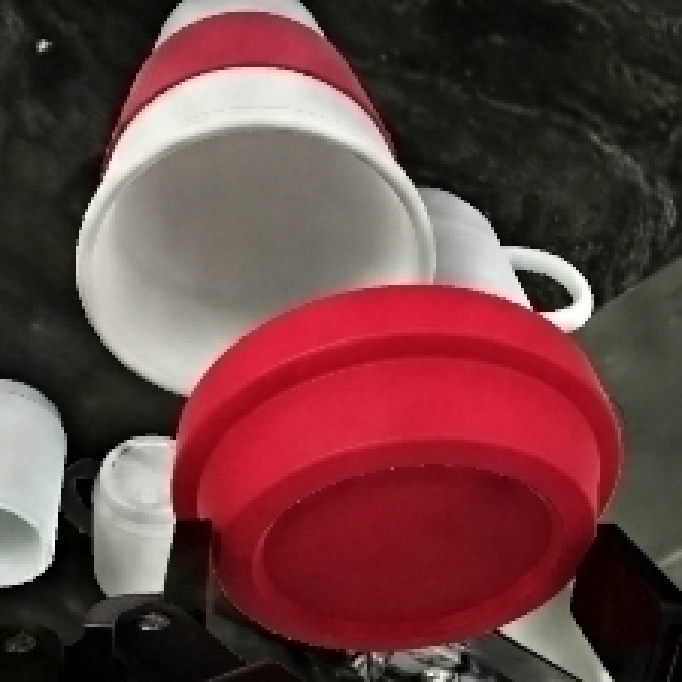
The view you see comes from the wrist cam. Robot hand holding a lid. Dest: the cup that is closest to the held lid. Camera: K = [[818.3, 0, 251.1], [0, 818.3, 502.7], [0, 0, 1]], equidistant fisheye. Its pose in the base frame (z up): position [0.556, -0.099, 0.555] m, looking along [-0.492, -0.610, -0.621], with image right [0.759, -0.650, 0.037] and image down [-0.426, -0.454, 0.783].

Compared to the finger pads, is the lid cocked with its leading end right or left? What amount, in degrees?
0 deg

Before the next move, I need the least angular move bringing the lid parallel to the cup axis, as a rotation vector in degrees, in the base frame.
[0, 2, 0]

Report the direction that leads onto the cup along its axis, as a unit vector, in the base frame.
[0.00, 0.00, -1.00]

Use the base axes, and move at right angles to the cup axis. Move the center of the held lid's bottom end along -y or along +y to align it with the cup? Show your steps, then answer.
Move right ≈ -25.7 mm, along [0.86, -0.51, 0.00]
Move farther from the camera ≈ -15.9 mm, along [-0.51, -0.86, 0.00]
y: -25.7 × -0.51 + -15.9 × -0.86 = 26.8 mm
Answer: +y

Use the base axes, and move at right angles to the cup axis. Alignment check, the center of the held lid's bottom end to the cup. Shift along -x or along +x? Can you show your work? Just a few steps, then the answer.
Move right ≈ -25.7 mm, along [0.86, -0.51, 0.00]
Move farther from the camera ≈ -15.9 mm, along [-0.51, -0.86, 0.00]
x: -25.7 × 0.86 + -15.9 × -0.51 = -14.0 mm
Answer: -x

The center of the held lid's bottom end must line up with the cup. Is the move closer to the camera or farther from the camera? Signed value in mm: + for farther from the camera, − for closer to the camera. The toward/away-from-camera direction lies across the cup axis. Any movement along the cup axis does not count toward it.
-15.9

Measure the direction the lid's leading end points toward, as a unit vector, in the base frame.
[0.04, 0.00, -1.00]

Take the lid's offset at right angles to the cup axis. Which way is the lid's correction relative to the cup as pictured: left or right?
Left

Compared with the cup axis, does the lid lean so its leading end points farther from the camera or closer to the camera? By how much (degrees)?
closer, 1 deg

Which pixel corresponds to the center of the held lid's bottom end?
[393, 452]

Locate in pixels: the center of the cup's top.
[257, 282]

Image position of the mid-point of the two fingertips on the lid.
[396, 544]

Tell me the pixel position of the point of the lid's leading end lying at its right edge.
[599, 431]

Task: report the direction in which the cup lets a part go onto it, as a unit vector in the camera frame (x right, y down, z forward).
[-0.04, -0.78, 0.62]

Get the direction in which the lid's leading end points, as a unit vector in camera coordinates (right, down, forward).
[0.00, -0.80, 0.60]

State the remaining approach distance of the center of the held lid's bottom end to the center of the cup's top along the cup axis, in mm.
47.5 mm

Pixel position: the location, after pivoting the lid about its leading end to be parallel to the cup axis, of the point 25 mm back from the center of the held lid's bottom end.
[411, 546]

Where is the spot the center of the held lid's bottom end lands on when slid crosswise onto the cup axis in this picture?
[266, 418]
